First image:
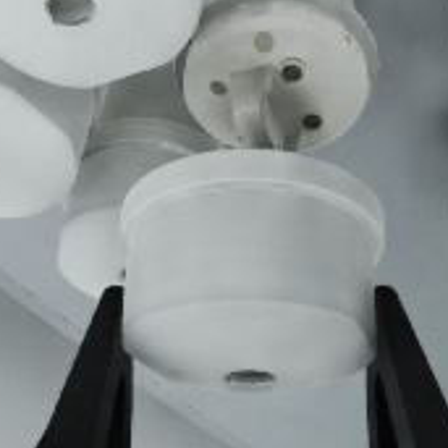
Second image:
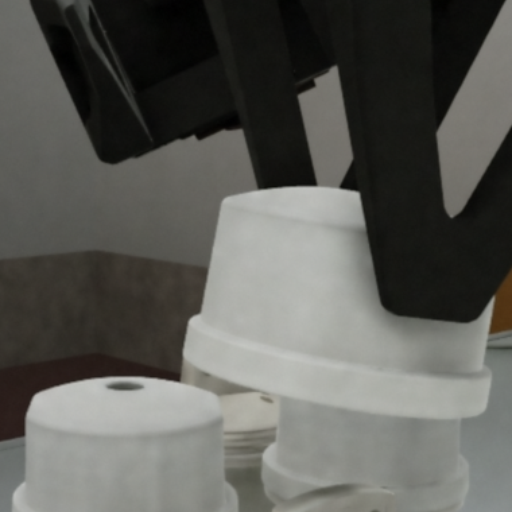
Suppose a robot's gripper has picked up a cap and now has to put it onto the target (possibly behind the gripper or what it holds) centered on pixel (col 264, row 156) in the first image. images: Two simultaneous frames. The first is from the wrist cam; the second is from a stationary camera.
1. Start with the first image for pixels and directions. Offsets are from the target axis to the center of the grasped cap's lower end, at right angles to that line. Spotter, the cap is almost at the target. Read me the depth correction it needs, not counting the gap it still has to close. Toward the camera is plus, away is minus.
-2.2 mm
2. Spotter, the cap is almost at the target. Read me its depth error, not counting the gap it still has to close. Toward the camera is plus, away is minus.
+2.2 mm
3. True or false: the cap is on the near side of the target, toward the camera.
True
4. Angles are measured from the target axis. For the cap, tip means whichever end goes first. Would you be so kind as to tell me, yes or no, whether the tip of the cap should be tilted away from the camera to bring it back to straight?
Yes
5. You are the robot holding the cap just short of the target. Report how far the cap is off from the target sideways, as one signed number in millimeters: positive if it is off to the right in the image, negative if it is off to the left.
-2.1 mm
